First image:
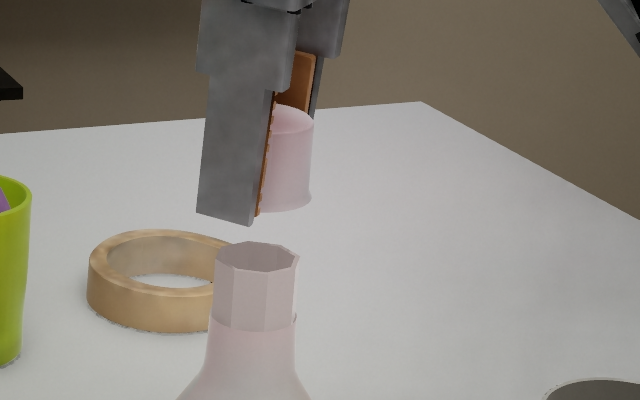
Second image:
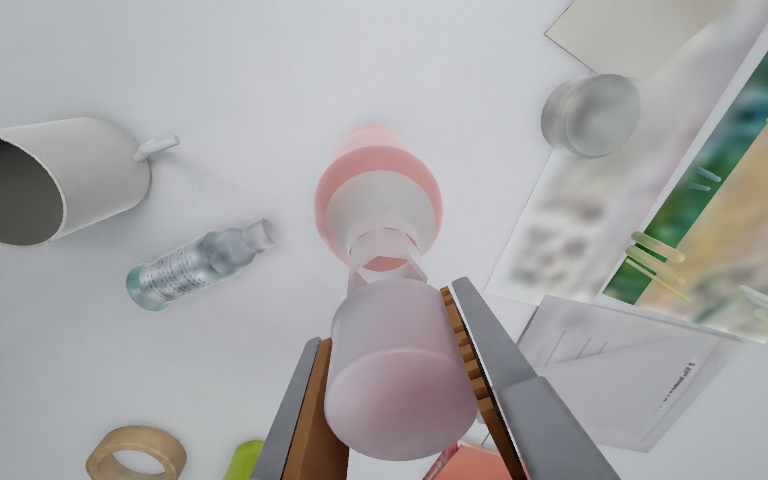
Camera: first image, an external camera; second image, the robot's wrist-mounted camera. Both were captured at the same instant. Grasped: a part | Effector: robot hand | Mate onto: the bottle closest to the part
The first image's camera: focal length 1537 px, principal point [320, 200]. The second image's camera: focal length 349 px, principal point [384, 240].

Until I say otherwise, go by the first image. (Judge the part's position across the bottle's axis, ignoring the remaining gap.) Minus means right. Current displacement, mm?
2 mm
